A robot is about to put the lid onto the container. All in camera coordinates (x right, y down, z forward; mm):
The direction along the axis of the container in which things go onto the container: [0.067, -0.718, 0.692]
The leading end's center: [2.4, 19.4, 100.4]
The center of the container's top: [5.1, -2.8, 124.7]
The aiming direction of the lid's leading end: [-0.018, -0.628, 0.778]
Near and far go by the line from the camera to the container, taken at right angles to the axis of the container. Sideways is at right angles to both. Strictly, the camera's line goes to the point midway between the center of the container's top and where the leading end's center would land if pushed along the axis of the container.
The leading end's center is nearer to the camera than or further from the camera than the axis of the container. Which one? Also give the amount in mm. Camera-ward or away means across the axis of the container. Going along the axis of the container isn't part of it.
2.0 mm nearer
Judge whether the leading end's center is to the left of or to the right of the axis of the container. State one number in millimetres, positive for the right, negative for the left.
-0.5
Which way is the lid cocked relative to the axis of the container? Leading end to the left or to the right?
Left
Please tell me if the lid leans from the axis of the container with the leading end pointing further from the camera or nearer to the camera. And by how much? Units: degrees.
7.2° further
